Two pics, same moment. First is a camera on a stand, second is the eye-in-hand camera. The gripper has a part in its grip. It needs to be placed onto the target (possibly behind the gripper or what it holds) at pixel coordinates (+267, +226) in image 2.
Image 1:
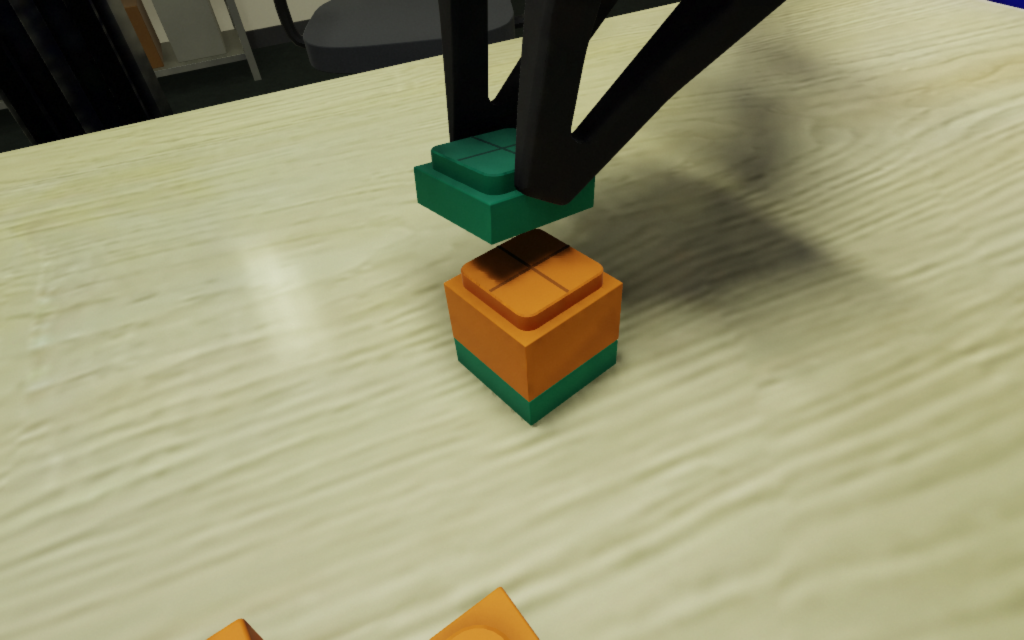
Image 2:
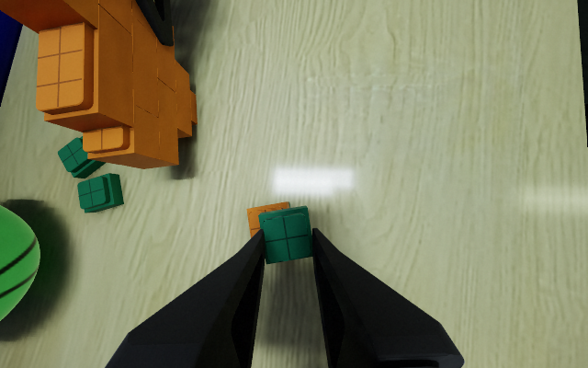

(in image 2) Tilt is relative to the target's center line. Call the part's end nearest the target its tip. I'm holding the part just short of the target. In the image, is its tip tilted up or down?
Up
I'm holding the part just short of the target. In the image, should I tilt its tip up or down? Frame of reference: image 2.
Down
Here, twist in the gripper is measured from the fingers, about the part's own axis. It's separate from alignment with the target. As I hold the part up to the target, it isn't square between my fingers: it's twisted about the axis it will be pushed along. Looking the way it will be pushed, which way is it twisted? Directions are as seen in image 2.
Counterclockwise
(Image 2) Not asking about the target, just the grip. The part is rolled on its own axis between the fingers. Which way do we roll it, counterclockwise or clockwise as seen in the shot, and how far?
Clockwise, 8°
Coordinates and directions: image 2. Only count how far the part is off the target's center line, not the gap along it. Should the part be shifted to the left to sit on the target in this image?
Yes
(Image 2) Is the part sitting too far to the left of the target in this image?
No
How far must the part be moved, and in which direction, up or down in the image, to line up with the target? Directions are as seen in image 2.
2 mm up
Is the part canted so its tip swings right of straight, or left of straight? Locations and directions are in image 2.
Left
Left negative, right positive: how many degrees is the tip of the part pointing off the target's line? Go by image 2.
-6°
